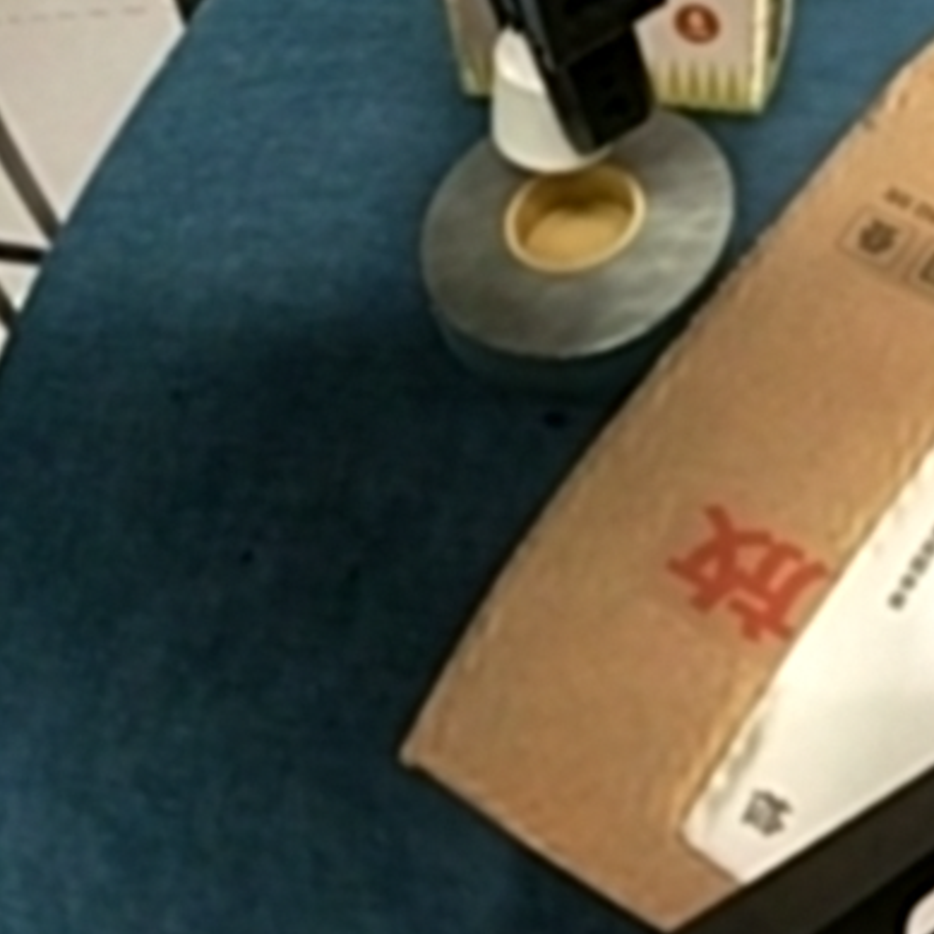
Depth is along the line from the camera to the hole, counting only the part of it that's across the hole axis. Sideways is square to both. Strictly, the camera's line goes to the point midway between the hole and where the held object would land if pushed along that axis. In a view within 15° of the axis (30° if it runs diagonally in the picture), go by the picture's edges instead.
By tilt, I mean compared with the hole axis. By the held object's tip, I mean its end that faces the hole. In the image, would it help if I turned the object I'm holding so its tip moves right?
Yes
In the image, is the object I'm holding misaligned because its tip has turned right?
No
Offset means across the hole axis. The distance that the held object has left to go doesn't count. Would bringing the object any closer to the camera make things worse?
No
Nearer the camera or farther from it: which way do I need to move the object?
Nearer the camera.
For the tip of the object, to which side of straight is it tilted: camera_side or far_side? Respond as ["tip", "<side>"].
["tip", "camera_side"]
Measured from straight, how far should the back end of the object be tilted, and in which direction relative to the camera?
3°, toward the camera
